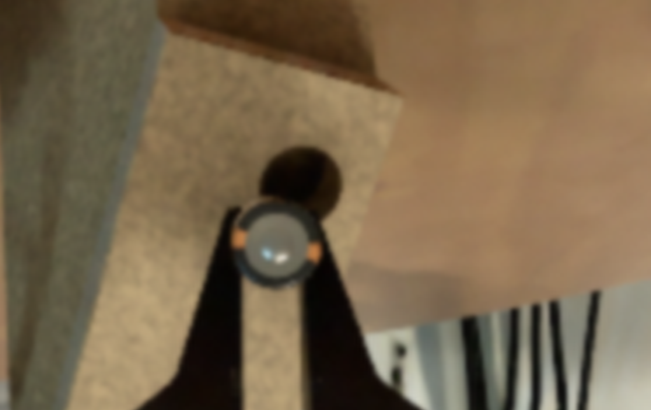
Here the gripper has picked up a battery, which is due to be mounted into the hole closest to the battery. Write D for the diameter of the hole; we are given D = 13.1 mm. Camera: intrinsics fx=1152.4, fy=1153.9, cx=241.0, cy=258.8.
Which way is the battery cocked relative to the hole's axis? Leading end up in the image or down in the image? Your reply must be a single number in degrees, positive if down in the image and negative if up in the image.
15
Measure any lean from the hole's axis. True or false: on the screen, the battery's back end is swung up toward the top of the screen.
True
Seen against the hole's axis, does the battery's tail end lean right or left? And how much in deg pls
left, 9°
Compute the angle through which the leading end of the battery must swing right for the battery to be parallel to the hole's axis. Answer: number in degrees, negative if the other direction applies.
-9
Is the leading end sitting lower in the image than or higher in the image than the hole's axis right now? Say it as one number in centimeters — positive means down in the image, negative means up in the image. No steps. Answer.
0.6
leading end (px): [264, 230]
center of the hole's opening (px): [301, 187]
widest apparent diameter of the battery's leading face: 68 px
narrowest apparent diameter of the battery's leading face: 67 px
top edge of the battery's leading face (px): [264, 196]
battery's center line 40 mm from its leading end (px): [275, 243]
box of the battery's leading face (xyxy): [230, 196, 298, 264]
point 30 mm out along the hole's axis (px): [350, 247]
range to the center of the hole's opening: 17.8 cm
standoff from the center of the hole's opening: 0.3 cm
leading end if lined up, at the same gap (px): [305, 192]
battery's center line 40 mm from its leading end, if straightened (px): [326, 328]
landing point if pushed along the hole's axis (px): [261, 225]
